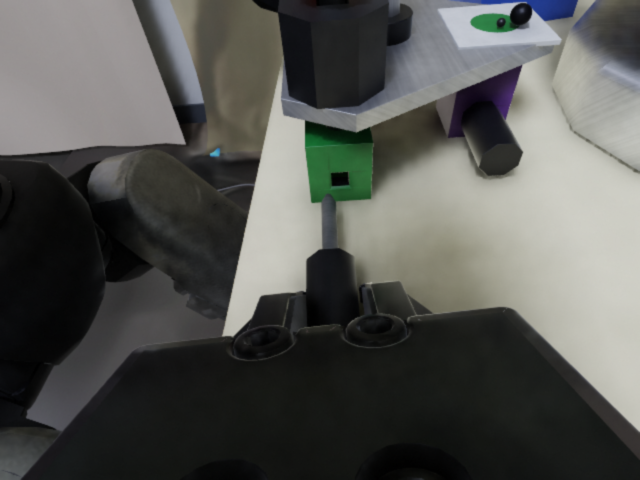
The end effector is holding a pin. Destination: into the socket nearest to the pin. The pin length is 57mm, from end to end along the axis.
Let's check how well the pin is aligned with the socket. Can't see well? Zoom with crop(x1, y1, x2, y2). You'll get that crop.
crop(280, 160, 400, 280)
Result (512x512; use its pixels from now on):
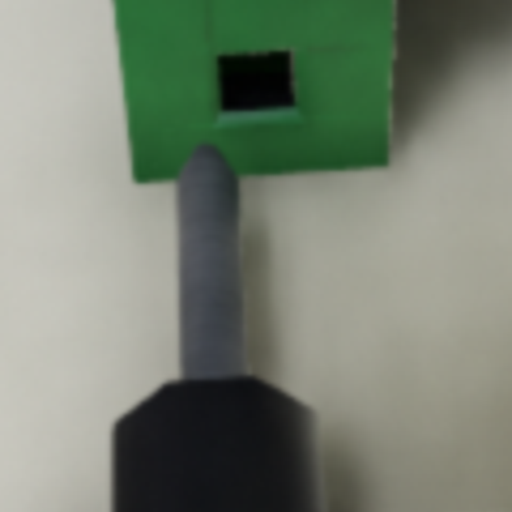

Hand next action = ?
Move the pin 4 mm to the right and 1 mm toward the viewer. Then guide it straight in.

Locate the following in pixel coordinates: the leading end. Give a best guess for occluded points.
(205, 149)

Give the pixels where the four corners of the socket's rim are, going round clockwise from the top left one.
(217, 59), (293, 53), (296, 113), (222, 118)

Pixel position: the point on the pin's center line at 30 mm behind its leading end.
(217, 447)

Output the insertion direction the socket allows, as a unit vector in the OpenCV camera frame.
[-0.01, -0.75, 0.66]

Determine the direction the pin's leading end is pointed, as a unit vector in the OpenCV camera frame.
[-0.01, -0.76, 0.65]

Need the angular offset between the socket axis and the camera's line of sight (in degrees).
40.3°

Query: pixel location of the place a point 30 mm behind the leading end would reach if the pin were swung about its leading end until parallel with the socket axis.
(215, 443)

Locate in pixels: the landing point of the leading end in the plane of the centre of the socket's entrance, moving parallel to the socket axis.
(204, 103)
